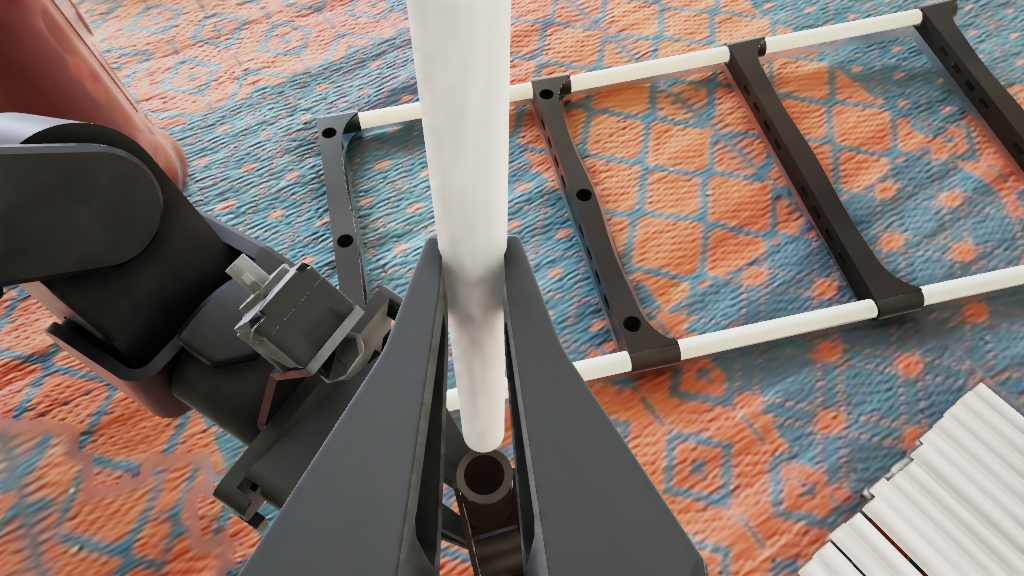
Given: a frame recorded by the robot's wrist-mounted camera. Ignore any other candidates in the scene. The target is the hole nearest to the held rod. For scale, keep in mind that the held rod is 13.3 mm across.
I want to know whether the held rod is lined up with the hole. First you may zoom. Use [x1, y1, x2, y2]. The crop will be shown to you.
[380, 360, 570, 550]
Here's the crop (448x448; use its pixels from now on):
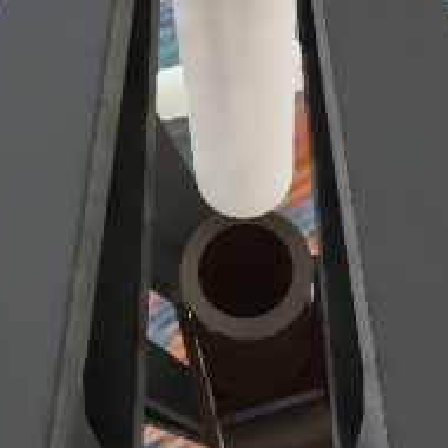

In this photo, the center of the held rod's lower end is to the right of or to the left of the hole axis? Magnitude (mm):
0.8 mm right

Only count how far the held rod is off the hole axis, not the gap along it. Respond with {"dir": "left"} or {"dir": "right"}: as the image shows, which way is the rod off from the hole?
{"dir": "right"}

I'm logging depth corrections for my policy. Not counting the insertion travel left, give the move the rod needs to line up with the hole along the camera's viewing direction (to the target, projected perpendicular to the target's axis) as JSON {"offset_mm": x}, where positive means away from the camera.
{"offset_mm": -9.8}

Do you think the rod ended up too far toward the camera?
No

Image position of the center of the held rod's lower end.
(244, 170)

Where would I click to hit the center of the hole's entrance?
(245, 270)

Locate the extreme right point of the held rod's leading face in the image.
(292, 166)

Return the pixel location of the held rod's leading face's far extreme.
(240, 125)

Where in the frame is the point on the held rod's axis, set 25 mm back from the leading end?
(240, 101)

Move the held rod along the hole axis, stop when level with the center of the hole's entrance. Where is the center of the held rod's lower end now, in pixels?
(246, 203)
